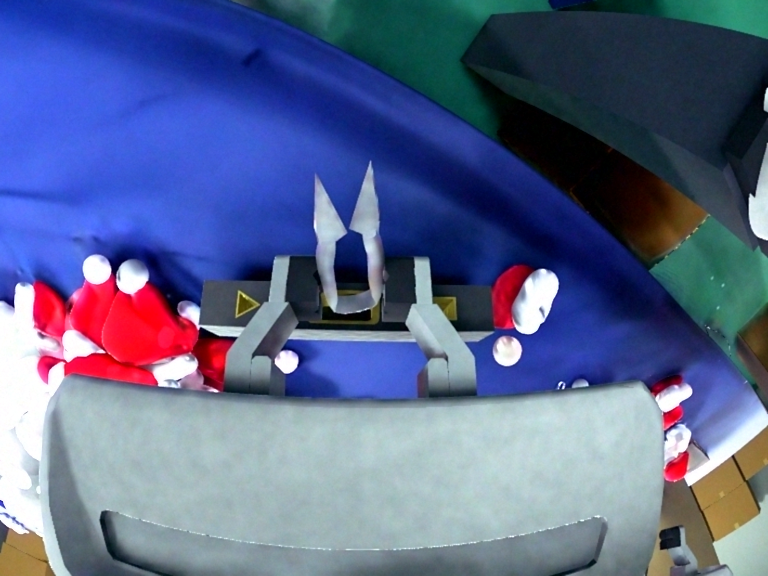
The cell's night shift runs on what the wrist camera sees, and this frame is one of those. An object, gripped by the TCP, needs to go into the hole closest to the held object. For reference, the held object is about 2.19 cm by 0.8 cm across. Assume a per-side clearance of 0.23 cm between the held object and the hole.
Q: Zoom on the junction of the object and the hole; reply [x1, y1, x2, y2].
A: [270, 200, 430, 360]
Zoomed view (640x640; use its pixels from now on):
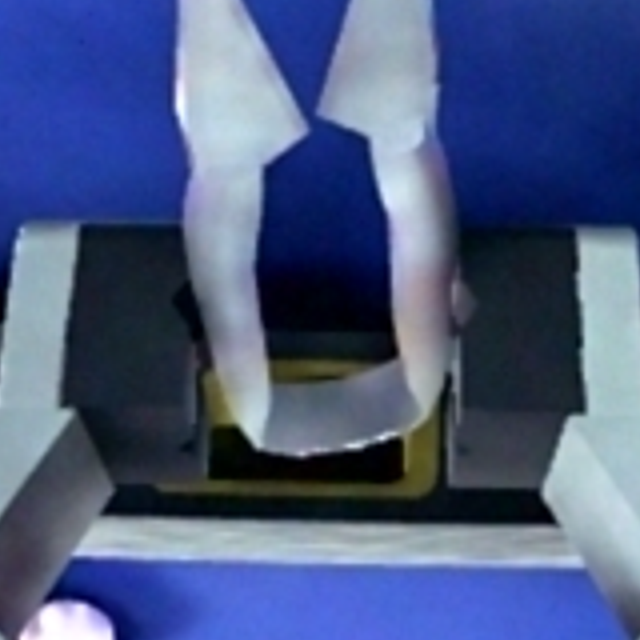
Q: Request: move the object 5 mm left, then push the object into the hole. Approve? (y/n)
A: No. Roll the object 11° clockwise, as seen from its back end. Then make that move, and guide it straight in.
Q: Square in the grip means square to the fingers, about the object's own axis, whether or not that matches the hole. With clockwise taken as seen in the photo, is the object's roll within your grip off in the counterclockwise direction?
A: Yes
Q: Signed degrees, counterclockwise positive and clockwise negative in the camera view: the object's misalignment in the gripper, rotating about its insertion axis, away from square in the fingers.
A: 11°
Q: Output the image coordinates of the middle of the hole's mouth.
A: (292, 427)
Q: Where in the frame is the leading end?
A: (337, 415)
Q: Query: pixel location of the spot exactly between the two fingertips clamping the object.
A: (330, 241)
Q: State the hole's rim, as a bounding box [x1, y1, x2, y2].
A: [172, 371, 410, 484]
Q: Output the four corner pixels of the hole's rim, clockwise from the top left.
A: (178, 371), (410, 376), (408, 484), (172, 478)
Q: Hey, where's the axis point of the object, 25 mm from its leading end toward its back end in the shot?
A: (331, 345)
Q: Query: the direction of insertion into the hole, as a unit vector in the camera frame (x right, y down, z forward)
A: [-0.06, 0.30, 0.95]
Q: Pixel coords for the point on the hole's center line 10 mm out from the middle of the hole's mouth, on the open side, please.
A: (287, 403)
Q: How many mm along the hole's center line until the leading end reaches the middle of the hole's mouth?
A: Hard to tell from nearly end-on: probably 0 to 5 mm. A side view would help.
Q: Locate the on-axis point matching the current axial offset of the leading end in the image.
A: (291, 422)
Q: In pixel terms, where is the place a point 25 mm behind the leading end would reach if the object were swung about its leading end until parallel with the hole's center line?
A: (332, 348)
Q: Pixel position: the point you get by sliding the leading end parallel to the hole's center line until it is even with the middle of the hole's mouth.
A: (338, 420)
